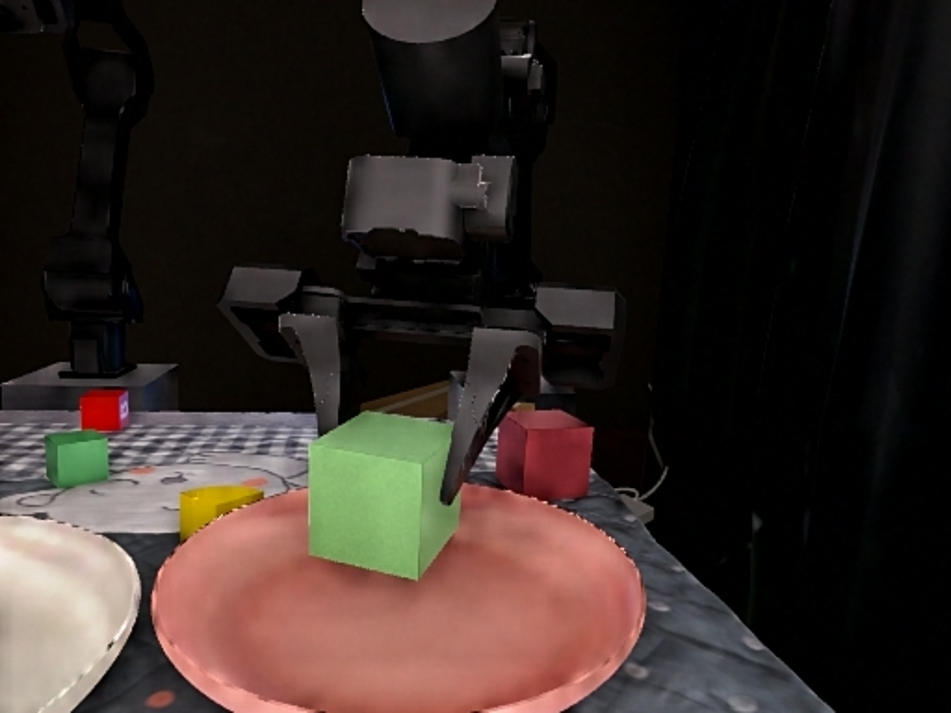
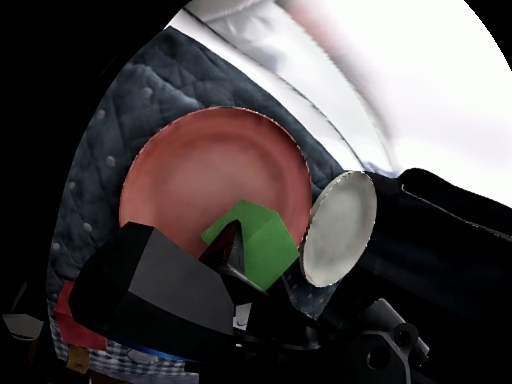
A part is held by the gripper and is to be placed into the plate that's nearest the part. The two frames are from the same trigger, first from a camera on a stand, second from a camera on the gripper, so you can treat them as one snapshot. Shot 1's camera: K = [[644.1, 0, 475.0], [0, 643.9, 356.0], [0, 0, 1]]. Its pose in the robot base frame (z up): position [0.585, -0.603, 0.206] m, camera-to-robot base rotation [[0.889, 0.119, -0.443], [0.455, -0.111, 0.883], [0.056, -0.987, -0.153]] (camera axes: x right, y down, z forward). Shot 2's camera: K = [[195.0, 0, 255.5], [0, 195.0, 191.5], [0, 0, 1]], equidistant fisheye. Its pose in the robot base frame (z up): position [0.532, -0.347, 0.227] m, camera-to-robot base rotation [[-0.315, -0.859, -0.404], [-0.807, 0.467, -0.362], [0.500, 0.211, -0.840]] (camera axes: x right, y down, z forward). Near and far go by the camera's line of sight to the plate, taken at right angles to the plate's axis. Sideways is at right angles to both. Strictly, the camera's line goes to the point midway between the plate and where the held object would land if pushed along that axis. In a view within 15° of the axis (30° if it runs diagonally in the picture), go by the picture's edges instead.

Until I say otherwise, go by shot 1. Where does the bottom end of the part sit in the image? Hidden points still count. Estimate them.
[388, 540]
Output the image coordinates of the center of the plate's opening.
[409, 556]
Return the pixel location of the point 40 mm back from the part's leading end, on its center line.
[390, 455]
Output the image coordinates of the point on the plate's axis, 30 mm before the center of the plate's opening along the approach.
[411, 490]
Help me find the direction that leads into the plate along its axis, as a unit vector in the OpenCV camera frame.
[-0.06, 0.99, 0.15]
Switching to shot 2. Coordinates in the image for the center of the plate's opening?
[233, 220]
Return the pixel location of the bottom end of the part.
[236, 235]
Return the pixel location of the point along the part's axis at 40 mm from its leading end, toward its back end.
[260, 253]
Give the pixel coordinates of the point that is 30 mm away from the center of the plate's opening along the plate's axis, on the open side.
[249, 233]
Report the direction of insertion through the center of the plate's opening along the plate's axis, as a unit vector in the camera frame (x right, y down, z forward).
[-0.50, -0.21, 0.84]
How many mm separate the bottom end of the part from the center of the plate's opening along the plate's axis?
2.2 mm
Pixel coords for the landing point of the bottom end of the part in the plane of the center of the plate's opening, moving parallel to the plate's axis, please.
[235, 234]
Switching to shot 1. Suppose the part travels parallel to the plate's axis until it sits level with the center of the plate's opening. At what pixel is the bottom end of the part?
[388, 544]
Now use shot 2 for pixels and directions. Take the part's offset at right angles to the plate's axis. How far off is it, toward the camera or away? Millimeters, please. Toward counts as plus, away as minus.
-11.8 mm
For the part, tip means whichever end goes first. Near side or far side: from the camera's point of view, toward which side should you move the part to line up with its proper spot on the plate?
Near side
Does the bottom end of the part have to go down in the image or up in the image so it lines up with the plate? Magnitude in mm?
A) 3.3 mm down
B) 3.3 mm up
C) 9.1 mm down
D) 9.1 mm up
D
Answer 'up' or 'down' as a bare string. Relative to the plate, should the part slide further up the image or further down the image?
up
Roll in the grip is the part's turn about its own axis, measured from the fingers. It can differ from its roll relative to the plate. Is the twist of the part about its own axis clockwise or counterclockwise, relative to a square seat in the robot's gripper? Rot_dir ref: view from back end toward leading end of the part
Clockwise
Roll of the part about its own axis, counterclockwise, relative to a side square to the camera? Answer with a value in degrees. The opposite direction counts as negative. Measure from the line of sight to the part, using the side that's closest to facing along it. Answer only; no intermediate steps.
-13
